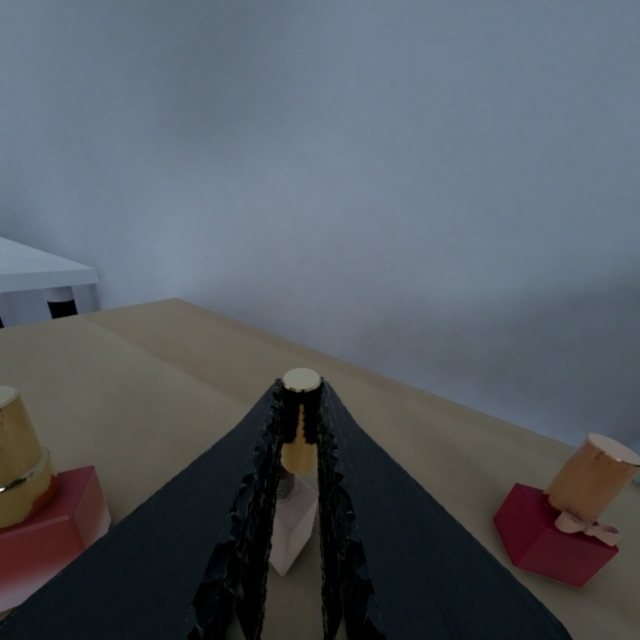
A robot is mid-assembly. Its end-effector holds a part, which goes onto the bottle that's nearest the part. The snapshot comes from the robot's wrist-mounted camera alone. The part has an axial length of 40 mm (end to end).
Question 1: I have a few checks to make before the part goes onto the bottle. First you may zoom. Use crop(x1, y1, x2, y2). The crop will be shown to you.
crop(220, 410, 350, 540)
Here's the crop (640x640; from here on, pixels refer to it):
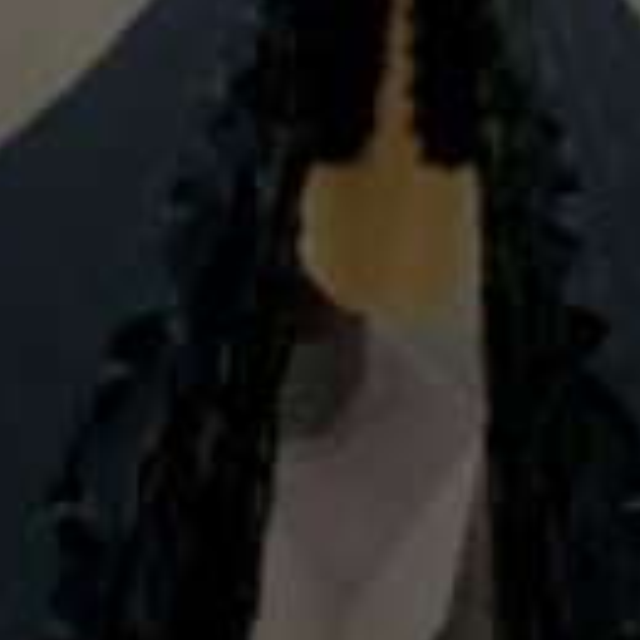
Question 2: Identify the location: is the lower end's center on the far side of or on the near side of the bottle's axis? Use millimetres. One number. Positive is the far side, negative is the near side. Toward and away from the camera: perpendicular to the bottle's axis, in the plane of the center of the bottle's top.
0.5
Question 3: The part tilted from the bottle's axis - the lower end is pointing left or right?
Right
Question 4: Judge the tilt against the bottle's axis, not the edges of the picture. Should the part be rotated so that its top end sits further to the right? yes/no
yes
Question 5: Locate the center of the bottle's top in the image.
[312, 306]
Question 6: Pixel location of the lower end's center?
[394, 226]
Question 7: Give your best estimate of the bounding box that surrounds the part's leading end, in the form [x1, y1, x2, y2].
[300, 148, 486, 316]
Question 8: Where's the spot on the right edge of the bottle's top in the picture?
[369, 312]
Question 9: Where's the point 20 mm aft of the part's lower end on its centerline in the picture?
[397, 46]
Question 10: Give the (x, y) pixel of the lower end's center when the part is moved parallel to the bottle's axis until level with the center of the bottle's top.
[382, 308]
